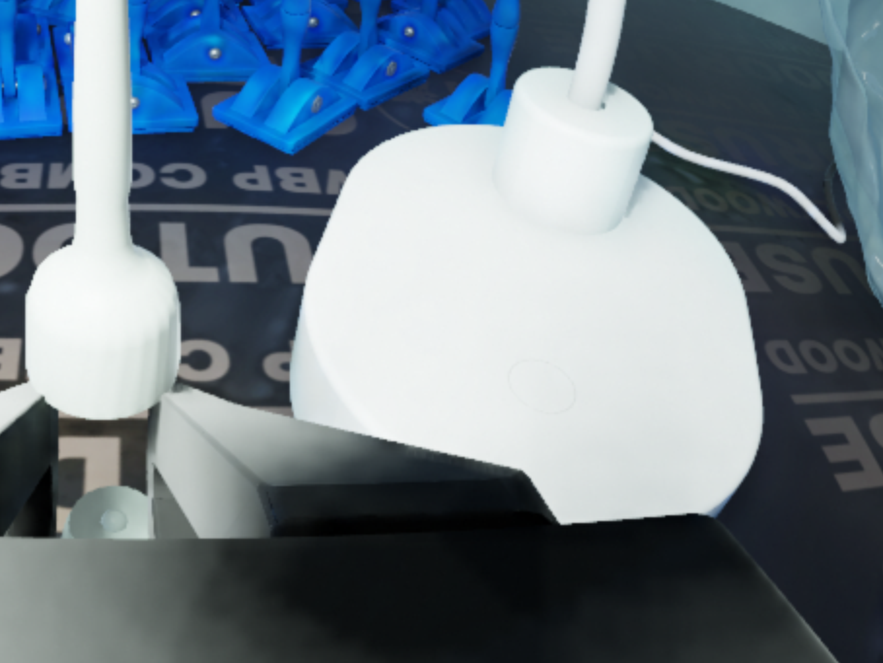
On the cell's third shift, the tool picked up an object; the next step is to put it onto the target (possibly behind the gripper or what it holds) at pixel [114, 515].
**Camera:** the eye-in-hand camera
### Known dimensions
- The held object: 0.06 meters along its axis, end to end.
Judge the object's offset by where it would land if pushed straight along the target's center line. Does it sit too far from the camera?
No.
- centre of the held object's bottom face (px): [102, 363]
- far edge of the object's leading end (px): [103, 311]
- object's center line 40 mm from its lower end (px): [102, 54]
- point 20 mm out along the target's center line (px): [116, 426]
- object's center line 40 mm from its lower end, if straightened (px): [101, 54]
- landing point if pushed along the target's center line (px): [102, 526]
